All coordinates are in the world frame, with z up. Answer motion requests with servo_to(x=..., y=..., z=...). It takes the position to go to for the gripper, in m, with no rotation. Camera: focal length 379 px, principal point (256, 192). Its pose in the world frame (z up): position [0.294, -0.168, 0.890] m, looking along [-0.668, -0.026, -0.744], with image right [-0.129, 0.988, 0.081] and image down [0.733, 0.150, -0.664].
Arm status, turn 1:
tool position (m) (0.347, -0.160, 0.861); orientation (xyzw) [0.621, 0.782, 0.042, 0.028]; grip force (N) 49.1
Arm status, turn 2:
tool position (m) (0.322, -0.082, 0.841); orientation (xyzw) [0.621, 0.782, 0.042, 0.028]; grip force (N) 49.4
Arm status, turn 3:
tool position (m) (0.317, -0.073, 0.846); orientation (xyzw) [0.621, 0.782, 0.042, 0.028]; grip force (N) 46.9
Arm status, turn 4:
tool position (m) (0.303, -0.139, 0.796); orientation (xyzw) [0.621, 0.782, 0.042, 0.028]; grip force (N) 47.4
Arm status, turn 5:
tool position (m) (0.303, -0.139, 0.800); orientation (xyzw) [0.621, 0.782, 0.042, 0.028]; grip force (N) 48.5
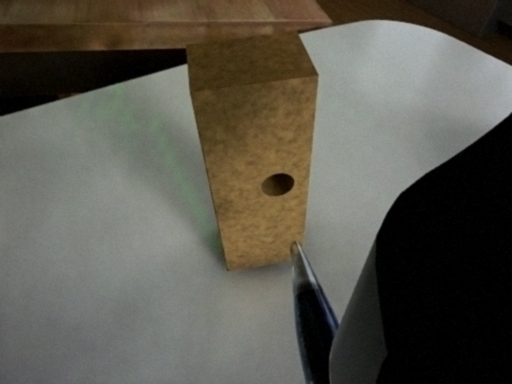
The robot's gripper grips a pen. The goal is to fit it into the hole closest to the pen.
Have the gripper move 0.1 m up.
servo_to(x=0.303, y=-0.139, z=0.900)
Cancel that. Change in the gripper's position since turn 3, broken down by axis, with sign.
(-0.014, -0.066, -0.046)
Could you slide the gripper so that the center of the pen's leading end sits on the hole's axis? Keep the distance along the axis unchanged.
servo_to(x=0.303, y=-0.139, z=0.798)
